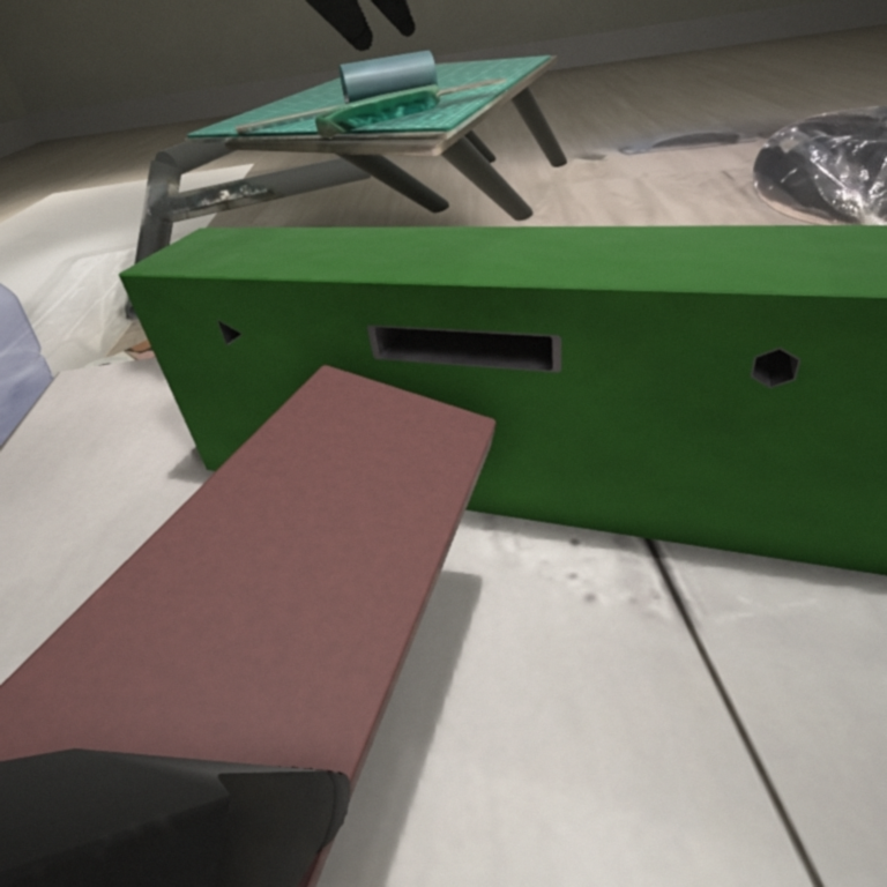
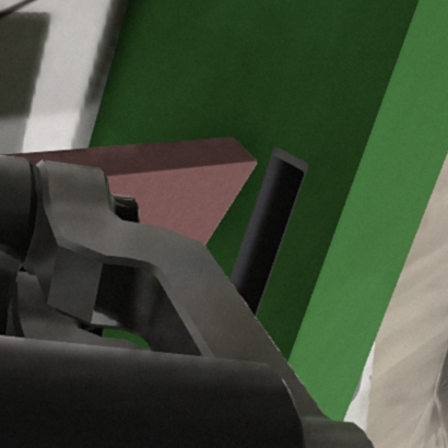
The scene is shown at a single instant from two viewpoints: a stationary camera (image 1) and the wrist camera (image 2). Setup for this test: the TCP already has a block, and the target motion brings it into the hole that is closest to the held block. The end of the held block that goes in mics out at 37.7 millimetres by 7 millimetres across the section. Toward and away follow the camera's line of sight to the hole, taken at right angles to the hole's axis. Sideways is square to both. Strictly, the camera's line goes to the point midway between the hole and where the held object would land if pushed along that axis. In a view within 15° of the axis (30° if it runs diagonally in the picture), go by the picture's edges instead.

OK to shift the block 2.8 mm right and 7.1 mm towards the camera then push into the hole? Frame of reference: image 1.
Not yet. Roll the block 15° counterclockwise, as seen from its tail end. Then make that move, and guide it straight in.
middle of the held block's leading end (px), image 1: (407, 404)
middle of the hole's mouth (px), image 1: (460, 348)
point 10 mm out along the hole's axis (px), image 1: (444, 373)
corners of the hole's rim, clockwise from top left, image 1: (373, 326), (552, 336), (552, 370), (380, 358)
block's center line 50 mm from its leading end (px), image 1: (270, 606)
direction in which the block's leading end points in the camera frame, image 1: [0.33, -0.60, 0.73]
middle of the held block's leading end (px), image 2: (199, 224)
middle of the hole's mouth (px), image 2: (257, 254)
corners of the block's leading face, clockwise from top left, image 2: (235, 134), (261, 160), (166, 309), (142, 283)
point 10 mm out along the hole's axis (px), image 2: (225, 262)
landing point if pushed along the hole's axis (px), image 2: (250, 215)
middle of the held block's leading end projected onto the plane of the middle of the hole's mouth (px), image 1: (434, 363)

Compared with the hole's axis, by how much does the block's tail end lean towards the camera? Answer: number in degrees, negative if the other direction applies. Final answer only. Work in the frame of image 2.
0
